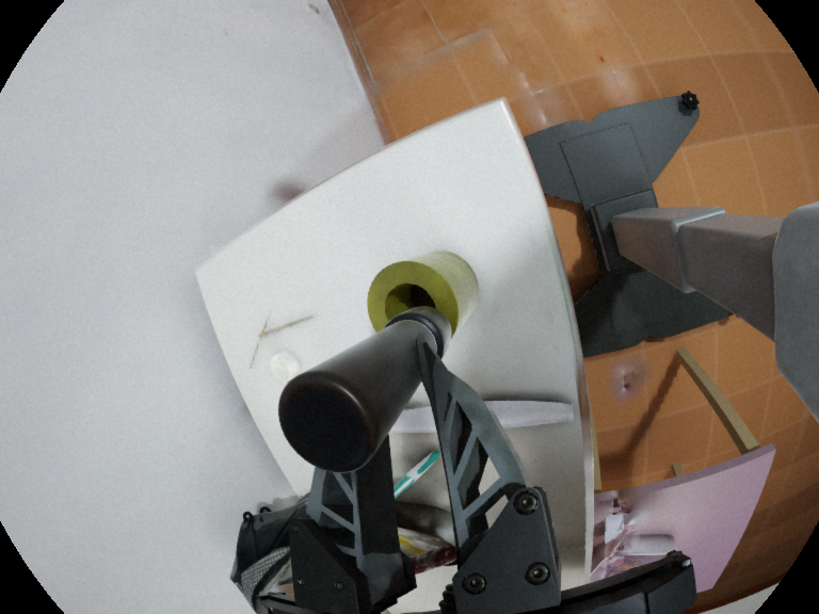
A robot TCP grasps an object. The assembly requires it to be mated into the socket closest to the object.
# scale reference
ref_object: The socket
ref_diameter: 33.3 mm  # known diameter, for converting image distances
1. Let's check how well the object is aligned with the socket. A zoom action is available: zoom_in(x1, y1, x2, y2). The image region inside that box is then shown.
zoom_in(280, 250, 540, 510)
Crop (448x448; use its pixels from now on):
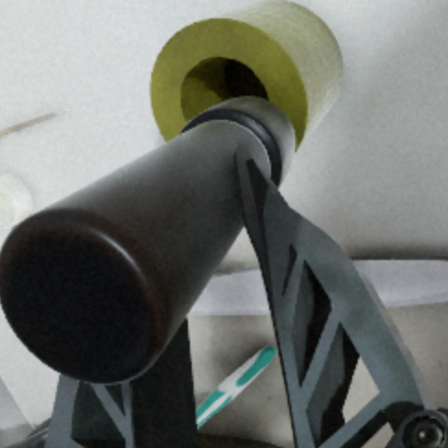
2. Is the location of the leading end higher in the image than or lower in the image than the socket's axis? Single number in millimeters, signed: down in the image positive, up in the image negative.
10.0
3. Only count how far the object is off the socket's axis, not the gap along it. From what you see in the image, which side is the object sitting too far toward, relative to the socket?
The right
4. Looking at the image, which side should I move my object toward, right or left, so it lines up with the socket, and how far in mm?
Left, 11.9 mm
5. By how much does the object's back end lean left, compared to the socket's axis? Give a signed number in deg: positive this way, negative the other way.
-9
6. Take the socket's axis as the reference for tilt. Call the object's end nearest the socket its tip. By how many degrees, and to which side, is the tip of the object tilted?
9° to the left
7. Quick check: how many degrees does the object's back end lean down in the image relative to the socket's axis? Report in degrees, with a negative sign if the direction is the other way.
-10
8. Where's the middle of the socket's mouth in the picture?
(223, 104)
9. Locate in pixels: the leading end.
(250, 141)
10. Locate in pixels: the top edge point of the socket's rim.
(223, 56)
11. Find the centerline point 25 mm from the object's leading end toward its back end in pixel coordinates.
(233, 157)
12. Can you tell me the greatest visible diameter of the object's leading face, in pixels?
91
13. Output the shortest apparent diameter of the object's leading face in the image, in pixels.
88
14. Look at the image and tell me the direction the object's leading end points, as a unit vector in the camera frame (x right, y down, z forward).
[0.24, -0.11, 0.96]
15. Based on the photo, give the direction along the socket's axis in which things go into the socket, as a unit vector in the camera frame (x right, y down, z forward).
[0.40, -0.27, 0.88]
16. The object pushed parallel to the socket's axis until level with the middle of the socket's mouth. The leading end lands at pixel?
(255, 136)
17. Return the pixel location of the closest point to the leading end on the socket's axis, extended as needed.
(217, 108)
